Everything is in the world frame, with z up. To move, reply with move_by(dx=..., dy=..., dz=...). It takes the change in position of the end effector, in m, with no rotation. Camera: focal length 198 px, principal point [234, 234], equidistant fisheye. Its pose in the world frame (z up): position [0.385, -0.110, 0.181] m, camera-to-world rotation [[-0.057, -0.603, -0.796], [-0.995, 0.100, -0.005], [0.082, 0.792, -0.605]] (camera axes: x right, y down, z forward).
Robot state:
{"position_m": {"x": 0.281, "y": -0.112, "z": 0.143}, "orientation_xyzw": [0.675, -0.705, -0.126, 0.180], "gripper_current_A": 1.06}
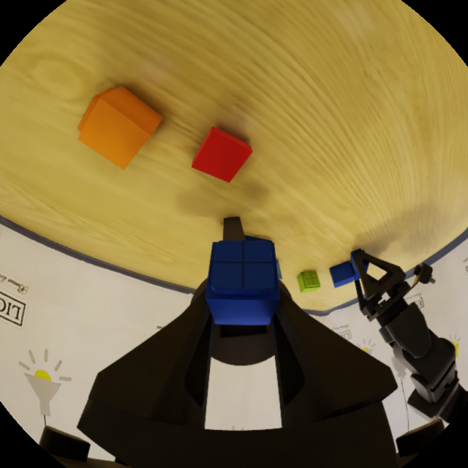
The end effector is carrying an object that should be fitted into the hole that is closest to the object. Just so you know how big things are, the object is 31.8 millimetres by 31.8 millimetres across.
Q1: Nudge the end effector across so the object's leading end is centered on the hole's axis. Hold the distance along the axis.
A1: move_by(dx=0.000, dy=0.001, dz=0.000)
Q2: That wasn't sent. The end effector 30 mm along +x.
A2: move_by(dx=0.030, dy=0.000, dz=0.000)
